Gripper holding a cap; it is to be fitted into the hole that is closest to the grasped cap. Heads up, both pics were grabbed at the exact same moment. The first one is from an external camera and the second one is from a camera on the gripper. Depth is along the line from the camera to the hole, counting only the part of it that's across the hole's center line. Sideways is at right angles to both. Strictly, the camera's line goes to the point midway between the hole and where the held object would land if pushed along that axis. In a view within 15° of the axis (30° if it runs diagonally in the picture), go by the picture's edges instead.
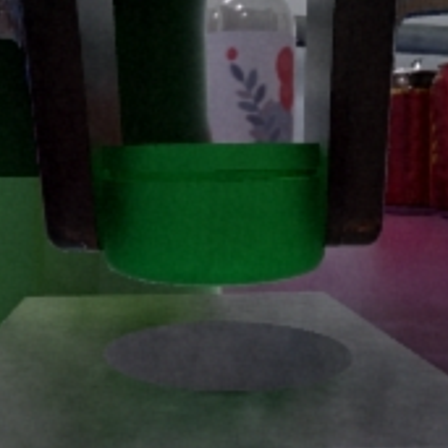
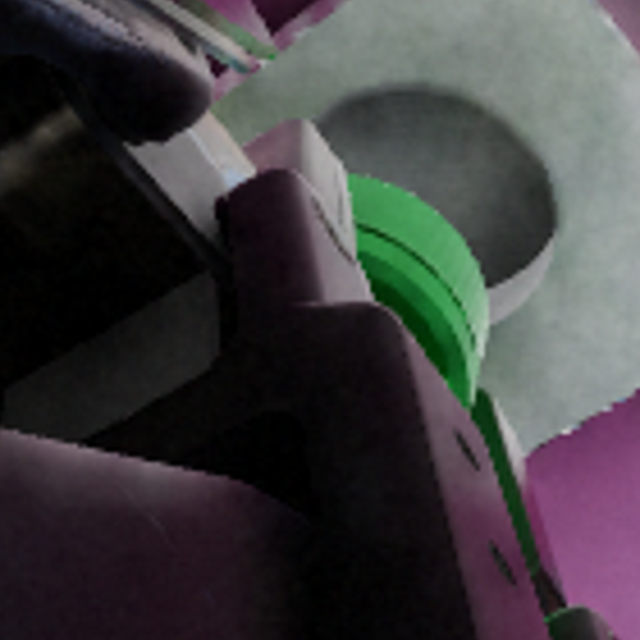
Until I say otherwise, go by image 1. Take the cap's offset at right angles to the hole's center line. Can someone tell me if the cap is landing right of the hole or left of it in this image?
It's landing left of it.

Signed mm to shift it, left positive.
-1.7 mm

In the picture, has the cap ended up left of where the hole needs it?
Yes

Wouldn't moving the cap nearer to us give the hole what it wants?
Yes
